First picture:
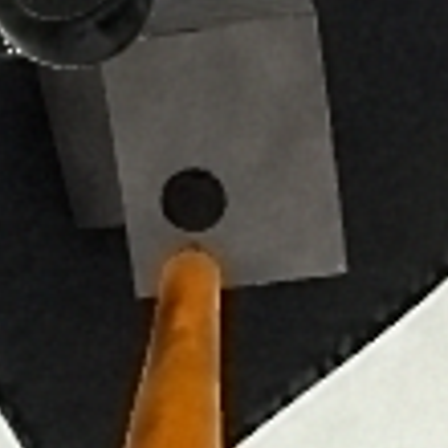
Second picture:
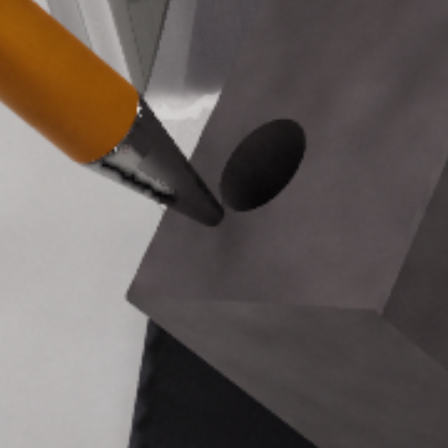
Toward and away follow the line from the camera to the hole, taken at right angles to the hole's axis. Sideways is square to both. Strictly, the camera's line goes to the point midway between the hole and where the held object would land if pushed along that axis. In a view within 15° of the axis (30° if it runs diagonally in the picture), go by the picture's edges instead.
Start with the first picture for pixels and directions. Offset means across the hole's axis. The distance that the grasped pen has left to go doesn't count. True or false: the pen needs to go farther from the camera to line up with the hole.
False
